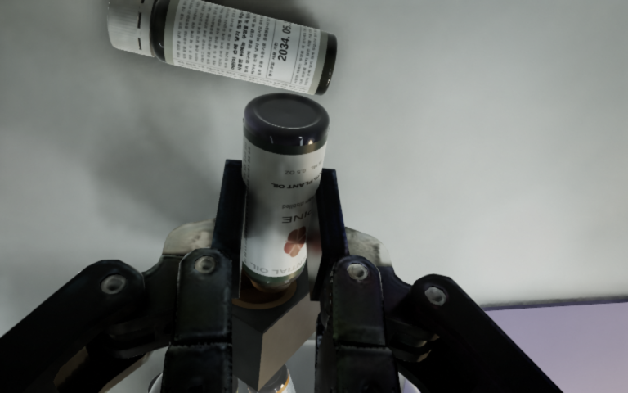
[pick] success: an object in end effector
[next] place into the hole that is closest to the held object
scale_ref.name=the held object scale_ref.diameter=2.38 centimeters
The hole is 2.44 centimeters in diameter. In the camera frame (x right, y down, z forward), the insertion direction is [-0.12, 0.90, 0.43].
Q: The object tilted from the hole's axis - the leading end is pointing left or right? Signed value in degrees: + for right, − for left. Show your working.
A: Leading end at [271, 275]
50 mm back along its center line: [282, 169]
If it were straight, that would be at [283, 151]
The difference has a component of 0.0 px right
At about 3.19 px/mm, that's 0.0 / 3.19 = 0.0 mm
Its rear end leans asin(0.0 / 50) = 0° that way
Answer: 0

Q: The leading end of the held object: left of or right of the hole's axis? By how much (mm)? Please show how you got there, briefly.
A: Leading end at [271, 275], hole at [257, 282]
Gap along the axis ≈ 3.5 mm
Pushed straight in, it lands at [270, 283]
Its miss has a component of 13.2 px right
Scale that way ≈ 2.63 px/mm
Offset = 13.2 / 2.63 = 5.0 mm
Answer: 5.0 mm right

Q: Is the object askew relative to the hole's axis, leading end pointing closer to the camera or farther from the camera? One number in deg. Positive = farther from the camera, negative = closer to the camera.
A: 14

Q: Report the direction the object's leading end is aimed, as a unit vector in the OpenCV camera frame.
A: [-0.13, 0.76, 0.63]
